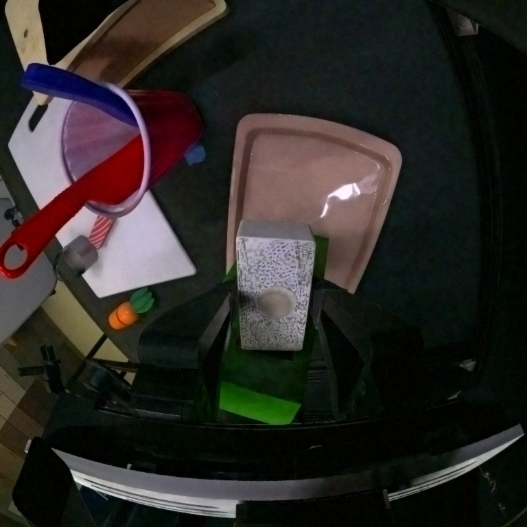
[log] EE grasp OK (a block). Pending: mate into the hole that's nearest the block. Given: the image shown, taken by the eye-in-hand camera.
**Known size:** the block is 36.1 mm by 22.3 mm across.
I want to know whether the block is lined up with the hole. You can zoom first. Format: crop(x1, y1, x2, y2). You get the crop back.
crop(170, 240, 360, 430)
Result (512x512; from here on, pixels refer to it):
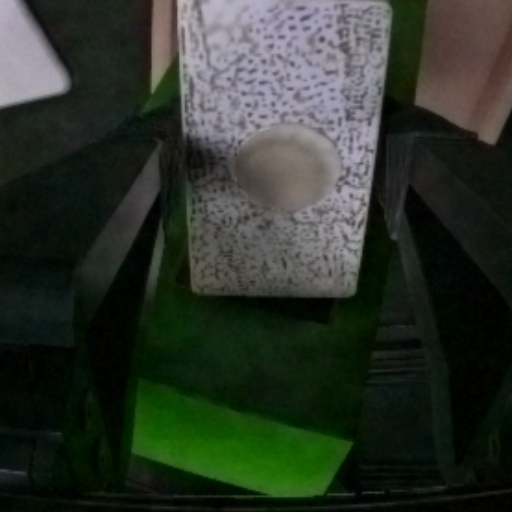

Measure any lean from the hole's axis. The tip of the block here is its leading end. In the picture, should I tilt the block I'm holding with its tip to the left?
Yes

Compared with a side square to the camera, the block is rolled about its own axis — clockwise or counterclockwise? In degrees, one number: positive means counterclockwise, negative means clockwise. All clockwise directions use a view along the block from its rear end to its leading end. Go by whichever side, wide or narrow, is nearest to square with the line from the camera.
1

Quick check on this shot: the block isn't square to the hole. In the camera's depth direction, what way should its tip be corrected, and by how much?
Away from the camera, 7°

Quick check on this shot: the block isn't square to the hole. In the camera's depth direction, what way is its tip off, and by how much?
Toward the camera, 7°

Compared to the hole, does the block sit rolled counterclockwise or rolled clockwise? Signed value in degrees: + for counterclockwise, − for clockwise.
13

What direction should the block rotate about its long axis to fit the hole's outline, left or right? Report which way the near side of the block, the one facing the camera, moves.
Left

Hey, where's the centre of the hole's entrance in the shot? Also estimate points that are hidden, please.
[264, 268]

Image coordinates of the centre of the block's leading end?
[273, 263]

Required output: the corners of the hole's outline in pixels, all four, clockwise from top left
[204, 211], [350, 250], [332, 328], [172, 284]

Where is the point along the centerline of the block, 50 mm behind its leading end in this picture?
[280, 77]

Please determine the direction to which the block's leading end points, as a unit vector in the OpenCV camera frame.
[-0.01, 0.86, 0.50]

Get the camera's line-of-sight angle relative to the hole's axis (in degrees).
37°

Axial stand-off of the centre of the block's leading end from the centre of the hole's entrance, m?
0.003 m

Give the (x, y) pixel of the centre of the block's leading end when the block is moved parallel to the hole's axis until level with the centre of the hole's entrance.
[272, 270]

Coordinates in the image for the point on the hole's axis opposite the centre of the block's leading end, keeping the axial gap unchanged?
[266, 260]

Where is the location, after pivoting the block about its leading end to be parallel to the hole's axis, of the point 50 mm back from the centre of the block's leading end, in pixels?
[307, 99]

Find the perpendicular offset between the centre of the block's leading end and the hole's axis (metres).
0.002 m
